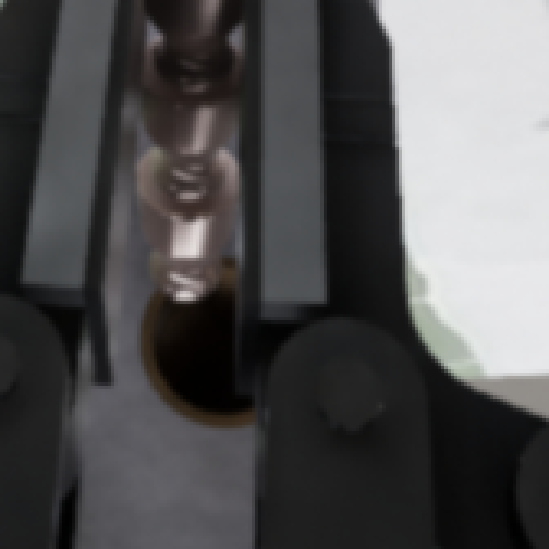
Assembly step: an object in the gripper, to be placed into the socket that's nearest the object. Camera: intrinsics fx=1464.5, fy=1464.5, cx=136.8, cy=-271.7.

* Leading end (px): (185, 274)
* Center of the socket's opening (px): (224, 338)
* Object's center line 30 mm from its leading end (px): (190, 78)
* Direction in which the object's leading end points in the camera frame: [0.00, 0.87, 0.50]
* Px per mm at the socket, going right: 8.6
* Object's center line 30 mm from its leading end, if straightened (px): (179, 147)
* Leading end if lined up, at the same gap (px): (223, 309)
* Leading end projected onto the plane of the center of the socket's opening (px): (187, 304)
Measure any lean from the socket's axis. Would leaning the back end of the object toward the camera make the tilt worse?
No
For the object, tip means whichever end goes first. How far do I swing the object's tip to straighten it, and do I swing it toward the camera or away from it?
16°, away from the camera
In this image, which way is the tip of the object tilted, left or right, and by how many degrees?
Left, 2 degrees
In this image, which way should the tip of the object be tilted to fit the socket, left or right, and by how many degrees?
Right, 2 degrees
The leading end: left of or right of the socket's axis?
Left
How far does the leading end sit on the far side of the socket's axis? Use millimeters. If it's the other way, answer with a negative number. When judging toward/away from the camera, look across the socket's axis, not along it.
4.1
